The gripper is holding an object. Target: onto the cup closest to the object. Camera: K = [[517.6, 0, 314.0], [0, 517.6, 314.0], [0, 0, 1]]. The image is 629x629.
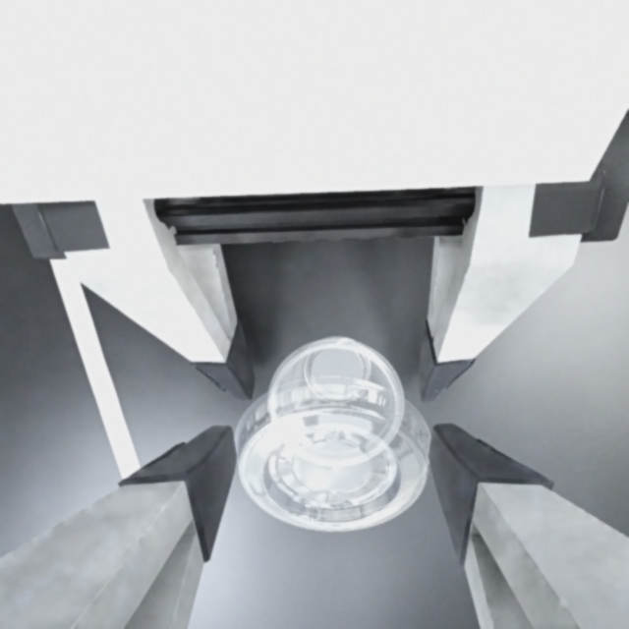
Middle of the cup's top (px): (335, 405)
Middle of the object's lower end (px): (332, 452)
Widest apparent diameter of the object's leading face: 198 px
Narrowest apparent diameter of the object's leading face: 138 px
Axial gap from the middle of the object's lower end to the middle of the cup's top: 41.0 mm
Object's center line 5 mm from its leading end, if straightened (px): (331, 462)
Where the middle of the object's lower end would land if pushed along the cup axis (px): (335, 390)

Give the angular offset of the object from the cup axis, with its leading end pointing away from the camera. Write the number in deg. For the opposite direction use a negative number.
-21

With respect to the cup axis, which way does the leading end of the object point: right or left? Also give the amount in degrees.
Left, 2 deg

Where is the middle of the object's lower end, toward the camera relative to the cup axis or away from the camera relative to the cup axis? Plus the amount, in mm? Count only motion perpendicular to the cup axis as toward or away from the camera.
Toward, 5.4 mm

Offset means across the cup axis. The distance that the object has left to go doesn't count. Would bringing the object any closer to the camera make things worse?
Yes
